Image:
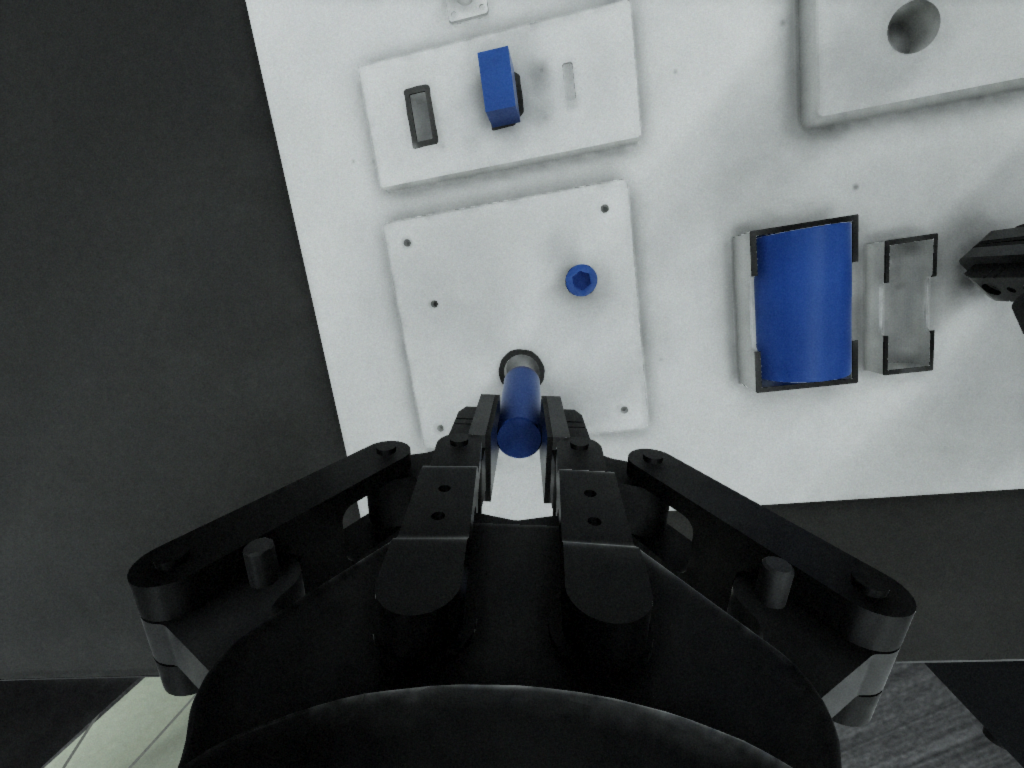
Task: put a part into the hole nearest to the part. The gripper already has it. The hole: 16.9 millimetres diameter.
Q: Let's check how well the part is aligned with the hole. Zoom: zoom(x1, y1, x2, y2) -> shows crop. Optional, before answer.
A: zoom(470, 320, 590, 440)
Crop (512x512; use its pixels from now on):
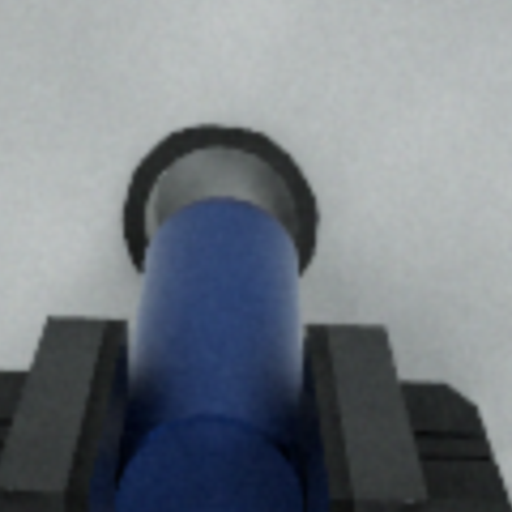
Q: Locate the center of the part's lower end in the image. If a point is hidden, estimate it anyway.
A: (221, 267)
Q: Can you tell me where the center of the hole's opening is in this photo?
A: (220, 223)
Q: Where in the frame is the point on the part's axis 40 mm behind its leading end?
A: (212, 445)
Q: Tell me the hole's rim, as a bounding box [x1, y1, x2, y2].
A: [144, 148, 296, 298]
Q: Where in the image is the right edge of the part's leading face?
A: (298, 267)
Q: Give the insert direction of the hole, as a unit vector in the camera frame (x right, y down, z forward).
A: [0.14, -0.20, 0.97]
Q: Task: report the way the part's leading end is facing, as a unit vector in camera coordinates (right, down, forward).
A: [0.04, -0.38, 0.92]
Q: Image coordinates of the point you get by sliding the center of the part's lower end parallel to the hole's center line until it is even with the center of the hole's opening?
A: (234, 245)
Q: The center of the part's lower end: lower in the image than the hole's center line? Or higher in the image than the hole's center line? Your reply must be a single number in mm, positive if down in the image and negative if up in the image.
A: +2.4
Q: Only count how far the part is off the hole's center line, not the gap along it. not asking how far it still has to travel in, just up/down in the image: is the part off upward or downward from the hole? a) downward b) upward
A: a
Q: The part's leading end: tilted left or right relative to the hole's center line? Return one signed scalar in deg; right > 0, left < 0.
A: -5
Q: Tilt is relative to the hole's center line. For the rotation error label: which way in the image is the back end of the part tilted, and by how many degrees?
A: Right, 5°
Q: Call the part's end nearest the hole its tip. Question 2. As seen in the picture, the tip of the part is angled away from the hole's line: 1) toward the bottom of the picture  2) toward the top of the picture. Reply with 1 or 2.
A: 2
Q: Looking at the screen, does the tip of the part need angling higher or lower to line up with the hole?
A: Lower
